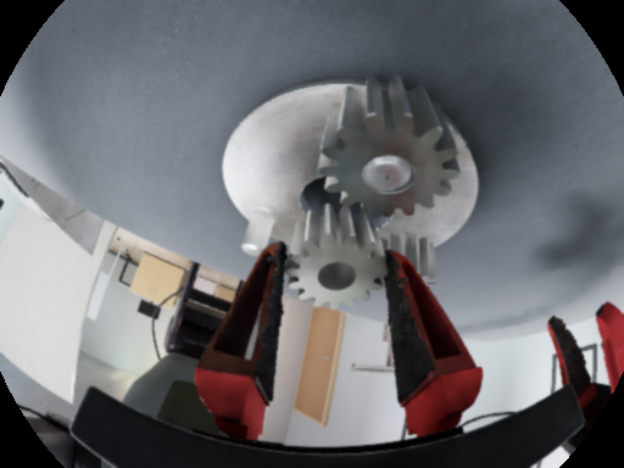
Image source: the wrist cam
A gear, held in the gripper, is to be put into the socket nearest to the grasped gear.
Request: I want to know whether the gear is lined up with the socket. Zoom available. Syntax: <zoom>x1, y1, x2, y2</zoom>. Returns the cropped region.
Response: <zoom>240, 140, 420, 320</zoom>
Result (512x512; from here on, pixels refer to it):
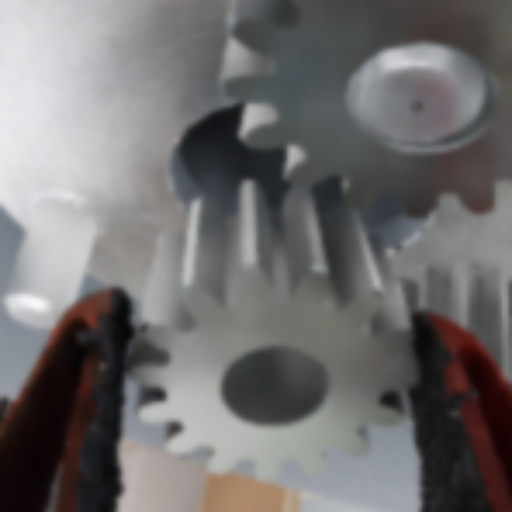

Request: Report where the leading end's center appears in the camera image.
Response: (269, 289)

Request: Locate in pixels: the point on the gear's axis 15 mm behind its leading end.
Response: (272, 344)

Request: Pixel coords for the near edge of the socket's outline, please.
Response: (316, 99)

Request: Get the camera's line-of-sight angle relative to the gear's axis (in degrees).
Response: 35°

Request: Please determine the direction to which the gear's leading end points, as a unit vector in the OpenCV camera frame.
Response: [0.04, -0.54, 0.84]

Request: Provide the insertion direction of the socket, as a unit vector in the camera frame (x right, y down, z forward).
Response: [0.18, -0.86, 0.48]

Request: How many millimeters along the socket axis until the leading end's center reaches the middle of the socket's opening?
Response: 21 mm

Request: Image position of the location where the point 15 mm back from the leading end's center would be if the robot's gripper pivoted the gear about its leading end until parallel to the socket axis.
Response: (256, 369)

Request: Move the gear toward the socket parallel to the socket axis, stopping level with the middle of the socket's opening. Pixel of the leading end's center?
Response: (282, 194)

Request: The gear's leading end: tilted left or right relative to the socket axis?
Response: left

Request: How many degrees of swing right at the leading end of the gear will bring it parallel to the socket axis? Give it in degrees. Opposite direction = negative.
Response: 7

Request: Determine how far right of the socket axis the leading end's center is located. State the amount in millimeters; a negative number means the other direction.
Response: -4

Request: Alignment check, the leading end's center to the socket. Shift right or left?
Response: right

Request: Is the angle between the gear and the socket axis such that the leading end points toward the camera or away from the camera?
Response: away
